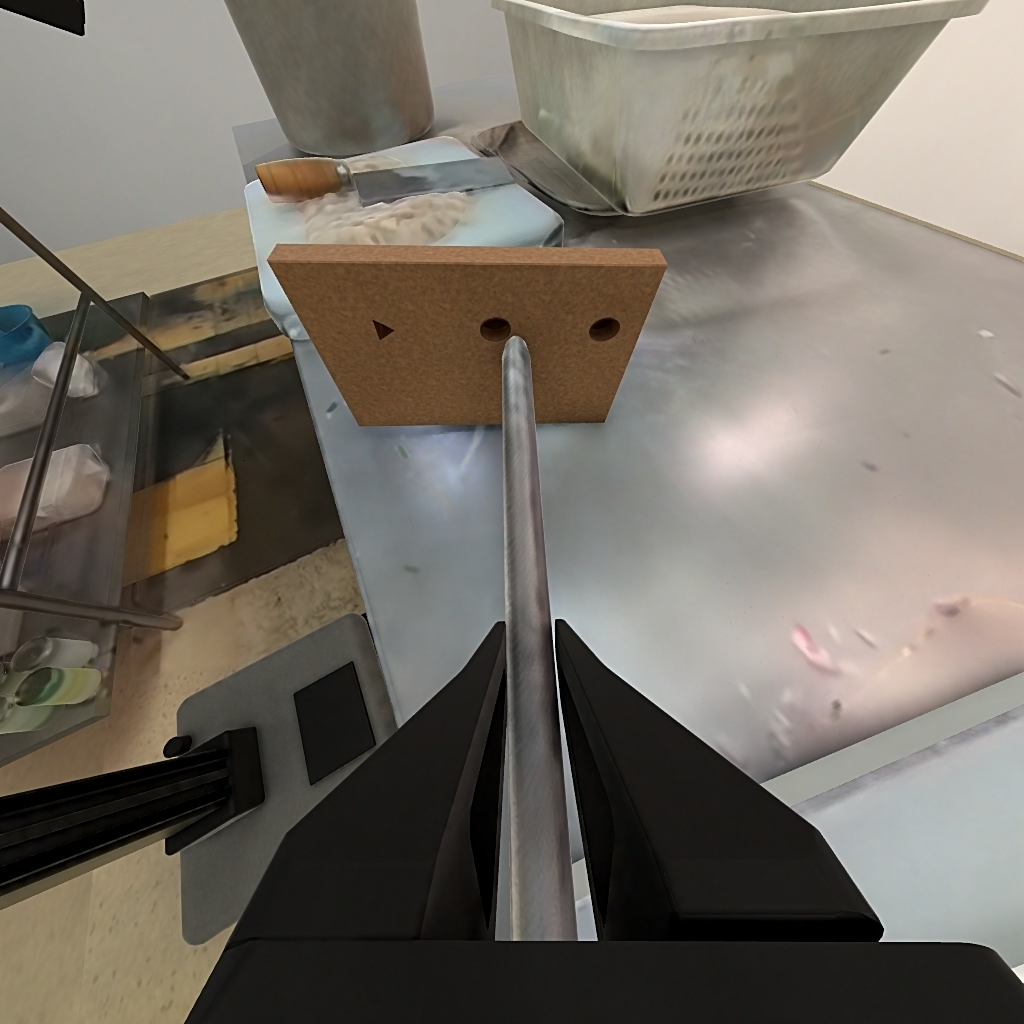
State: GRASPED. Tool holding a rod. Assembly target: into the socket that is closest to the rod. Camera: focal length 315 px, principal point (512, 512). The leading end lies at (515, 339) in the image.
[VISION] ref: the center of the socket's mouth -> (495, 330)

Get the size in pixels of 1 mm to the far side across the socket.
1.7
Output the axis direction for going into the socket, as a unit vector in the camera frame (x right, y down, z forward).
[-0.05, -0.88, 0.47]
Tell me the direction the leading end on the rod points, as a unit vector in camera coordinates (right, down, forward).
[-0.03, -0.91, 0.40]
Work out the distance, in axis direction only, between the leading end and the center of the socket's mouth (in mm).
17 mm
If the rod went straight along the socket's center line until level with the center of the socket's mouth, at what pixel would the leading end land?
(513, 320)
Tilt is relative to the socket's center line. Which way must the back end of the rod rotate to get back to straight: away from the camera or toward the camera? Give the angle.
Toward the camera, 4°
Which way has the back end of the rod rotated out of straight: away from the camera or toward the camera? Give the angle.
Away from the camera, 4°
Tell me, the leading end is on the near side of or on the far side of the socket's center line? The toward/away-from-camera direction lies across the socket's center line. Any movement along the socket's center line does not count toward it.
Near side
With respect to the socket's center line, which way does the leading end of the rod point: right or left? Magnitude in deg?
Right, 1 deg
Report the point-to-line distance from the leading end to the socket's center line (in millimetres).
12 mm
